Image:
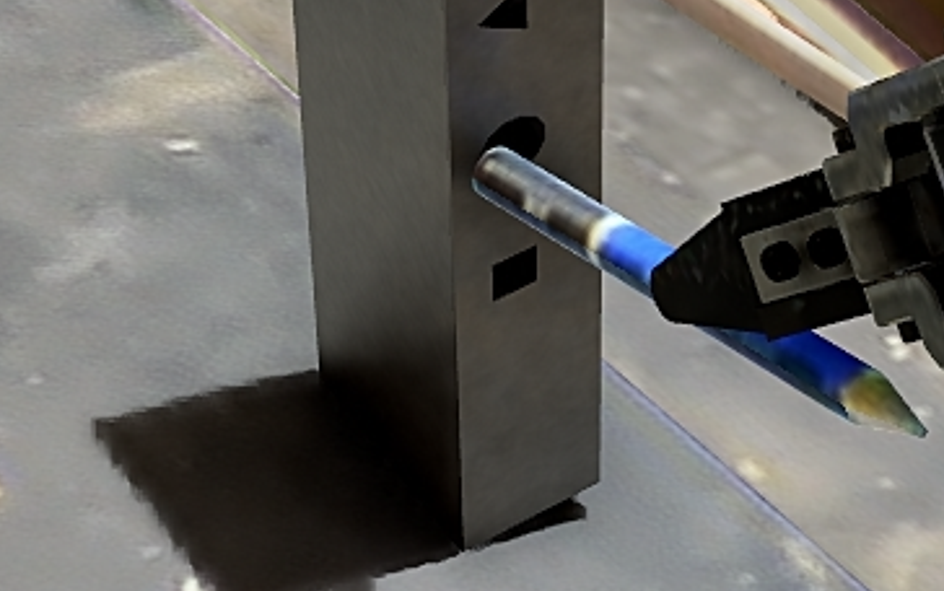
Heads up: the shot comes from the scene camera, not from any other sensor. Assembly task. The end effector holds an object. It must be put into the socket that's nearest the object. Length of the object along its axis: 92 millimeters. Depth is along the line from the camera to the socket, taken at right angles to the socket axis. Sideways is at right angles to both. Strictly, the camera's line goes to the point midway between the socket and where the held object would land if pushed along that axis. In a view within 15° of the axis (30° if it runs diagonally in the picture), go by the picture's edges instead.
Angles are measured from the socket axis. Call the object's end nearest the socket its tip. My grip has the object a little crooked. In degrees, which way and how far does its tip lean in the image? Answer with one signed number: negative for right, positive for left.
13°
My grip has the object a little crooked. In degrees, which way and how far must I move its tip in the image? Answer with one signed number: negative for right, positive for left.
-13°
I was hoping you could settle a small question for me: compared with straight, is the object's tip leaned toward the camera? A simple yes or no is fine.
No
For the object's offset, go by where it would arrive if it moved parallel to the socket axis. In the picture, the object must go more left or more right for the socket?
More right
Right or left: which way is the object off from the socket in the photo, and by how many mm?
Left, 5 mm
